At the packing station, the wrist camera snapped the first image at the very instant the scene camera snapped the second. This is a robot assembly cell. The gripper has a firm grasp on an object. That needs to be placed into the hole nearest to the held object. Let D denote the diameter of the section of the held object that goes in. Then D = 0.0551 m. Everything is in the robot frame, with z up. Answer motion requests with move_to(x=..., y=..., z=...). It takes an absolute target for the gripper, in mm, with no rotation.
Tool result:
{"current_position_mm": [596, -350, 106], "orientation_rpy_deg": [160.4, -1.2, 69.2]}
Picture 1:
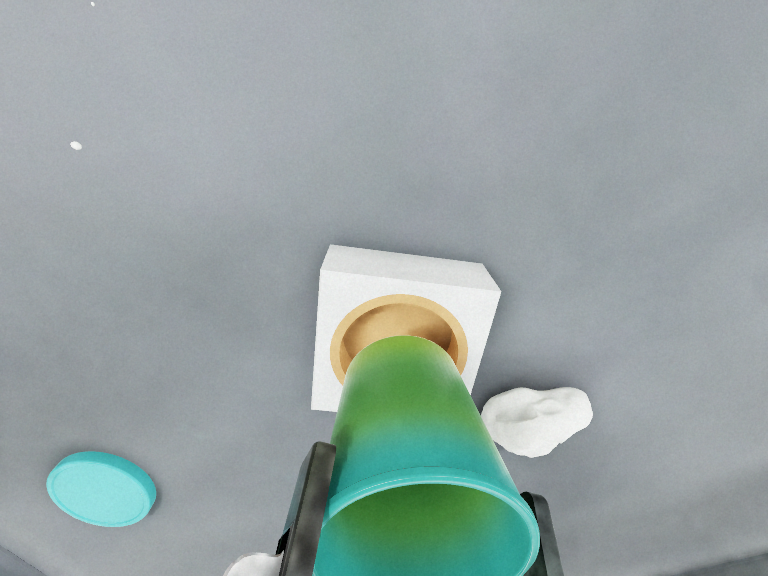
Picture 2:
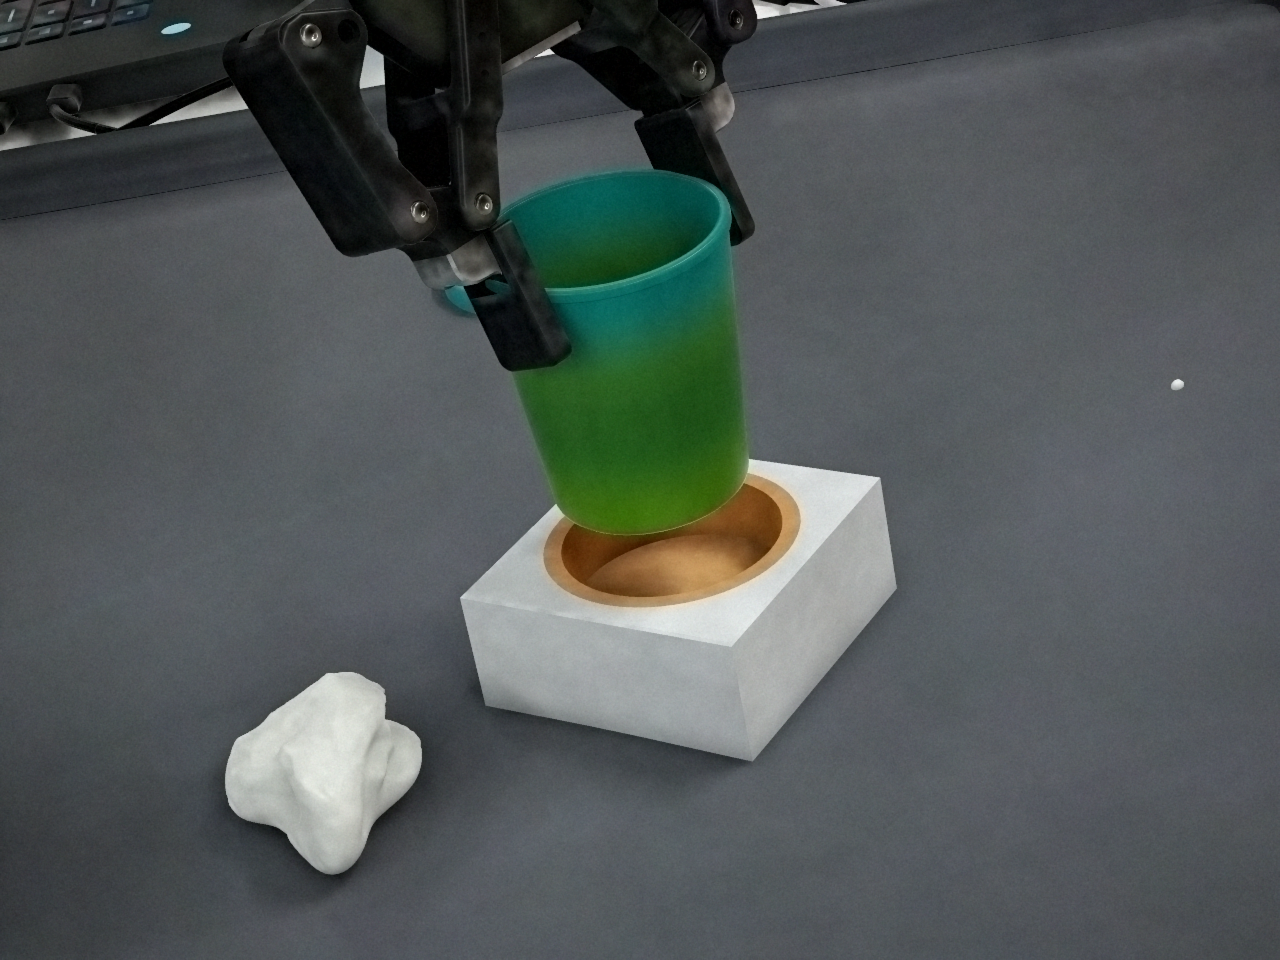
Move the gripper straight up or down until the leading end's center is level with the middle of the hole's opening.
move_to(x=596, y=-350, z=90)
